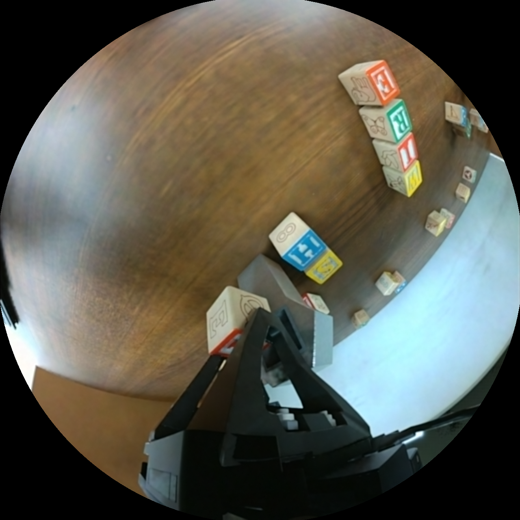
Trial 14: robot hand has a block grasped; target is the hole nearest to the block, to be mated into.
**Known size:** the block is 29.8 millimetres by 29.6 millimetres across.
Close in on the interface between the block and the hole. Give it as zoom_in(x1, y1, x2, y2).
zoom_in(200, 260, 320, 380)
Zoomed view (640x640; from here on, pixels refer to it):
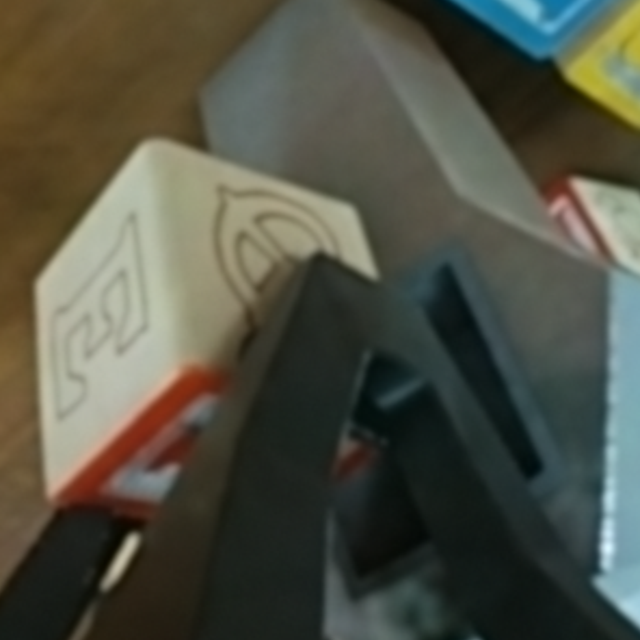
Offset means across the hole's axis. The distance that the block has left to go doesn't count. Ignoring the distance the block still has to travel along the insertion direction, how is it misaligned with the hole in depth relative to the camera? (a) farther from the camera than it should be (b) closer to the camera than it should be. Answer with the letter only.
a
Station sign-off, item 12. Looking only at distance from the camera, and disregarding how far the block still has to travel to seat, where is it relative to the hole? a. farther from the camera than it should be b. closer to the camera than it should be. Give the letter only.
a
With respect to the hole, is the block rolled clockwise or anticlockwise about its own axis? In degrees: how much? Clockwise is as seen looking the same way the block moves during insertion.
0°
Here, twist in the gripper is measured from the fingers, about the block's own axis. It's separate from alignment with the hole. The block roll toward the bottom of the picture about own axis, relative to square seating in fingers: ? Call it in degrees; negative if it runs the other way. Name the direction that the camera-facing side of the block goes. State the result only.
-1
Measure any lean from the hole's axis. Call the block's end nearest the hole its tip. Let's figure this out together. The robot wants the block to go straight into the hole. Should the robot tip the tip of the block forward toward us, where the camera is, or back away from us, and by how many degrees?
Back away from us, 8 degrees.
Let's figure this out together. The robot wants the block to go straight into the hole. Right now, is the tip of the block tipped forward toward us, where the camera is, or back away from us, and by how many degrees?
Forward toward us, 8 degrees.
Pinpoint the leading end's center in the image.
(315, 372)
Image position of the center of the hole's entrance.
(404, 423)
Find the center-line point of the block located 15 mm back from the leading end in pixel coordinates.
(211, 349)
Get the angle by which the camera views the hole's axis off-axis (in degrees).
40
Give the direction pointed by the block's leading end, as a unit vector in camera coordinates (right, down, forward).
[0.78, 0.38, 0.50]
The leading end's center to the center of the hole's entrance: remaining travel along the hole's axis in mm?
12.3 mm
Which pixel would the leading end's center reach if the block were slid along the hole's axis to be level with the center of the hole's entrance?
(382, 385)
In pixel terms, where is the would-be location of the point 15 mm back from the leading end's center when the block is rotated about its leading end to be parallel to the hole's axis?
(220, 352)
